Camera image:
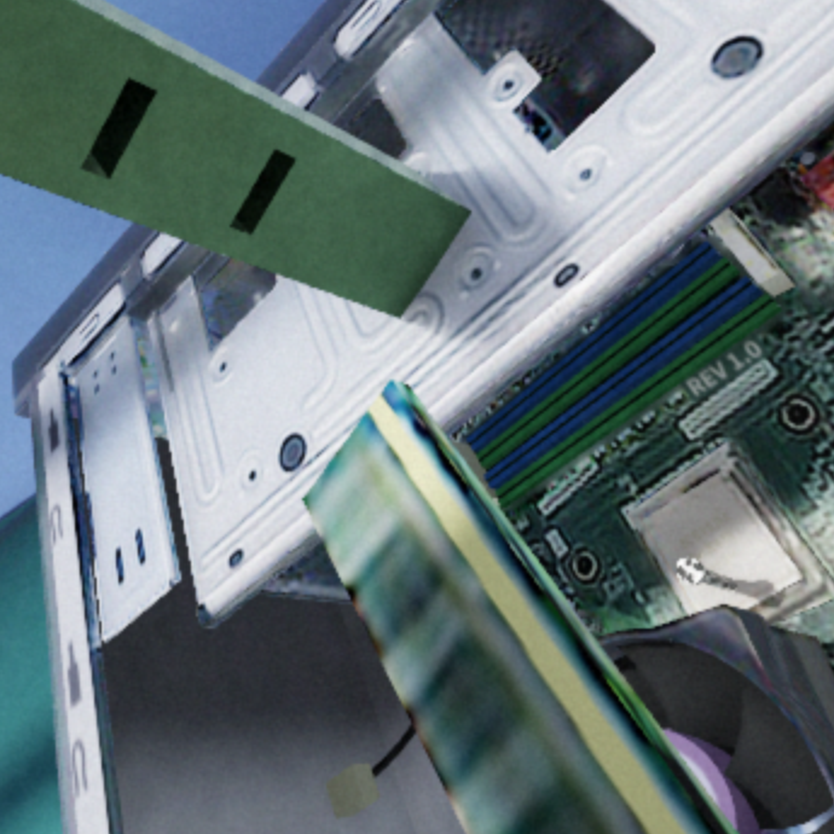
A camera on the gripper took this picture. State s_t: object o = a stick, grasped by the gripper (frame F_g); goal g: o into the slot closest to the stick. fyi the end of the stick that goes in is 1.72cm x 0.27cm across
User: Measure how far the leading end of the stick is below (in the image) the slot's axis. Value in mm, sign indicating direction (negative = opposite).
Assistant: -3.9

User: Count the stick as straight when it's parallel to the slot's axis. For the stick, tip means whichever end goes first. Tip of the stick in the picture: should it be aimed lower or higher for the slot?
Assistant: lower

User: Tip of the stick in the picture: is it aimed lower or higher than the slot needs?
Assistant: higher
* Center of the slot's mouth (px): (118, 129)
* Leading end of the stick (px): (354, 442)
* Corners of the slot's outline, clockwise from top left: (128, 77), (157, 91), (109, 179), (80, 168)
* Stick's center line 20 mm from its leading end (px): (449, 598)
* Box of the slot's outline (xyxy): [80, 77, 157, 179]
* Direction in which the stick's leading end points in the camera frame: [-0.40, -0.52, 0.76]
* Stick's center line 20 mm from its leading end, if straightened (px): (464, 588)
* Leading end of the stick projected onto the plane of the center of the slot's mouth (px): (105, 113)
